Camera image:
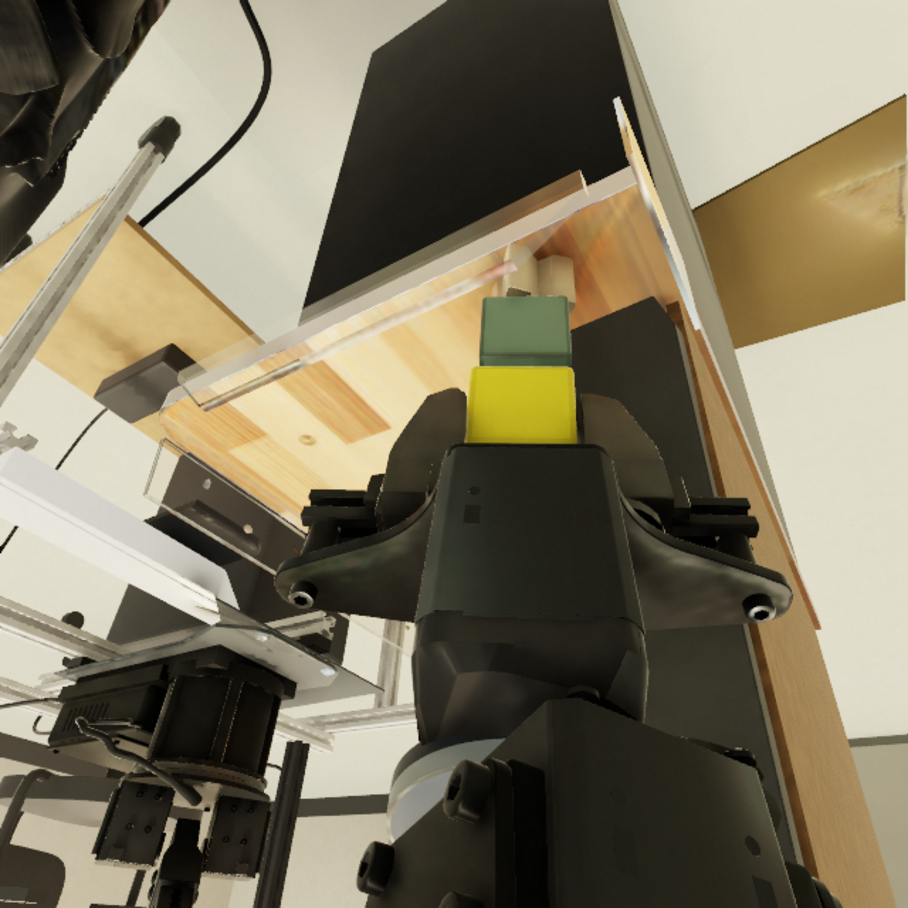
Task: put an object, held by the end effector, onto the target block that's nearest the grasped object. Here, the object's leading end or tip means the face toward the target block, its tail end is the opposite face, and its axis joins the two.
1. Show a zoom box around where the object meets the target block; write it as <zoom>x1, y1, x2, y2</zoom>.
<zoom>430, 330, 640, 540</zoom>
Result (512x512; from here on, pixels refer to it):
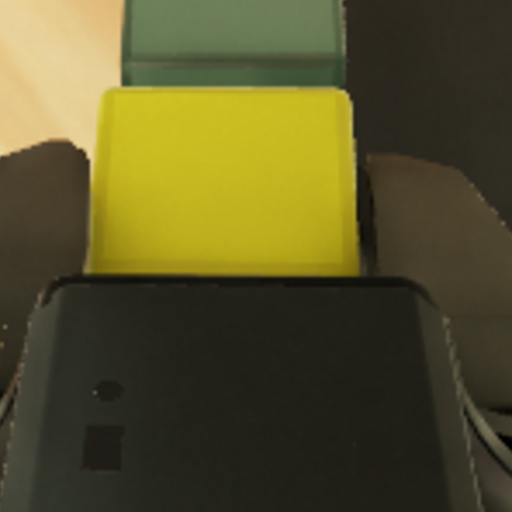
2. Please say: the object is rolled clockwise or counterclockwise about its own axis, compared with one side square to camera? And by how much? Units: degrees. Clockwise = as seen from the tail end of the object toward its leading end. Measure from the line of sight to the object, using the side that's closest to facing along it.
Clockwise, 1°
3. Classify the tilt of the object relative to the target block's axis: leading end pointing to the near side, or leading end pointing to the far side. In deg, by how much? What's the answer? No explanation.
0°
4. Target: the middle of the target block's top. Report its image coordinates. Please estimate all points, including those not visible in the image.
x=230, y=141
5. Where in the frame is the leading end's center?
x=218, y=251
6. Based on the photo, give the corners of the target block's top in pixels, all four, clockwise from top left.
x=117, y=61, x=348, y=59, x=332, y=214, x=125, y=214
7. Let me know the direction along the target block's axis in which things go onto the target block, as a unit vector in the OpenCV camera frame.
[0.06, -0.79, 0.61]
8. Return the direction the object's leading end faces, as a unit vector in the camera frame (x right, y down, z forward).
[0.07, -0.79, 0.62]
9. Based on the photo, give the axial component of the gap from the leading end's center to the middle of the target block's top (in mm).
18.5 mm
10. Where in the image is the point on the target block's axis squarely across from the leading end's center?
x=231, y=247
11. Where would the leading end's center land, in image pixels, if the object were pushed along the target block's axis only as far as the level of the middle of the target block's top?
x=218, y=145
